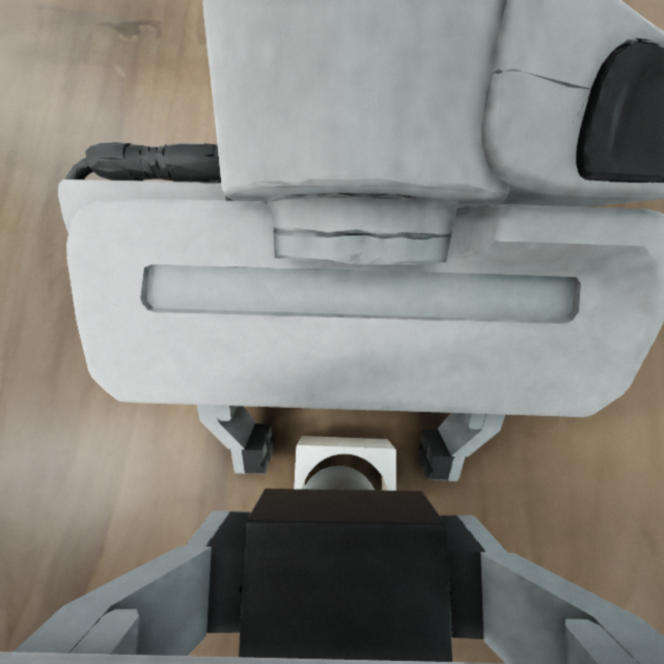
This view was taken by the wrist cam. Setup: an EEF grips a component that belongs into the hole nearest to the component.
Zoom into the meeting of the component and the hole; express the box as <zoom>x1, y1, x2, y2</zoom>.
<zoom>160, 324, 500, 664</zoom>
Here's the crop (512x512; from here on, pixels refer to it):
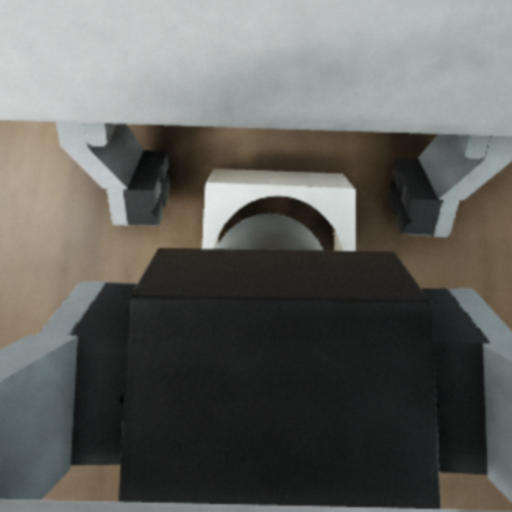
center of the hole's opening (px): (278, 266)
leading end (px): (269, 275)
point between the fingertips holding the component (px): (274, 319)
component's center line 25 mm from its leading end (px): (271, 328)
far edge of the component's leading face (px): (273, 341)
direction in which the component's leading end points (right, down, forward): [0.01, 0.14, 0.99]
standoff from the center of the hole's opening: 1.4 mm
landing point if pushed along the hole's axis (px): (269, 273)
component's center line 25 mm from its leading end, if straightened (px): (271, 326)
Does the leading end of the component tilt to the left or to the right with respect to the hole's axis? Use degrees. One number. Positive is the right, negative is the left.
-0.1
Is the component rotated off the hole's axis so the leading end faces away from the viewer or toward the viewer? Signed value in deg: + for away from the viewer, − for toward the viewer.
-1.1
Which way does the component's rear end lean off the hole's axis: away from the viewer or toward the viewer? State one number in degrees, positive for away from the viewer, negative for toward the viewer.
1.1
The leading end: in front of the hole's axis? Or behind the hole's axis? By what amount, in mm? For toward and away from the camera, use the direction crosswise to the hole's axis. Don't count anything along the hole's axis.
behind, 1.7 mm
